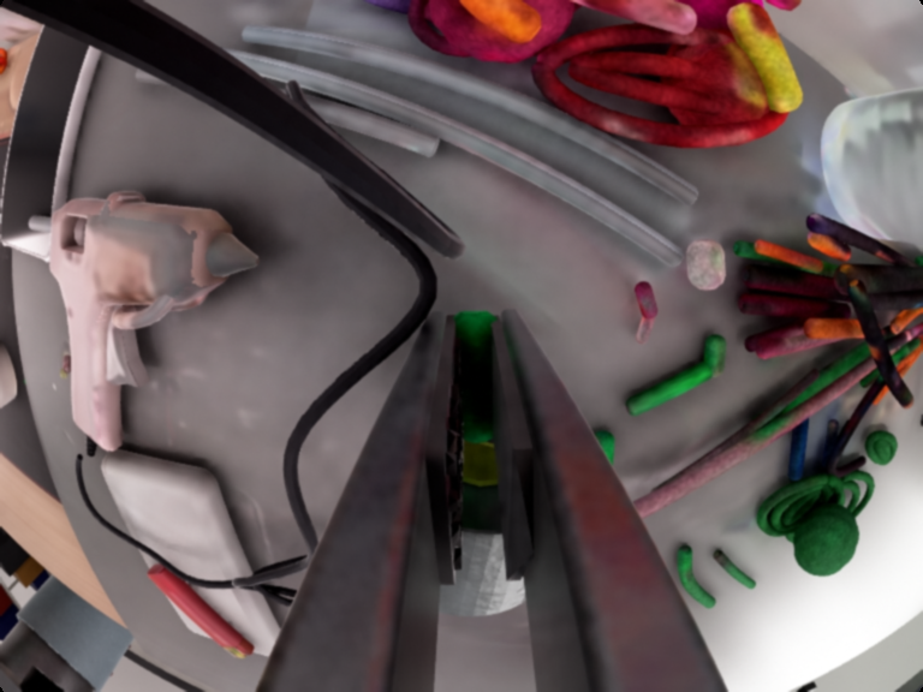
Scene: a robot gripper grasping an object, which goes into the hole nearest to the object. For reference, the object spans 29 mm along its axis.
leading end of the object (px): (476, 437)
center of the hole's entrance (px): (477, 460)
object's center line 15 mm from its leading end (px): (475, 374)
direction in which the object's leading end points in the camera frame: [0.03, 0.98, 0.17]
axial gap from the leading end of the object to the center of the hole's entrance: 7.8 mm
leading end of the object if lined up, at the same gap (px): (482, 433)
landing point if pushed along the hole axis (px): (472, 465)
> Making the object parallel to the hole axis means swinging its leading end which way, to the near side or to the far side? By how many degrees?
far side, 6°
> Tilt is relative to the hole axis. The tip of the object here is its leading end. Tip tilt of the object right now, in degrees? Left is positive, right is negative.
-10°
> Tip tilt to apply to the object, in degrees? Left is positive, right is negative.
+10°
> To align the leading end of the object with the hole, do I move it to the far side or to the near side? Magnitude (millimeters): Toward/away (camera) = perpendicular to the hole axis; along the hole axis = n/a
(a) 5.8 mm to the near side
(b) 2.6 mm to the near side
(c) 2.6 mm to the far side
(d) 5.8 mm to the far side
c
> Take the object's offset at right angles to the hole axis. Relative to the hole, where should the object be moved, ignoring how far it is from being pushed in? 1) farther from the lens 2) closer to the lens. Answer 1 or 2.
1
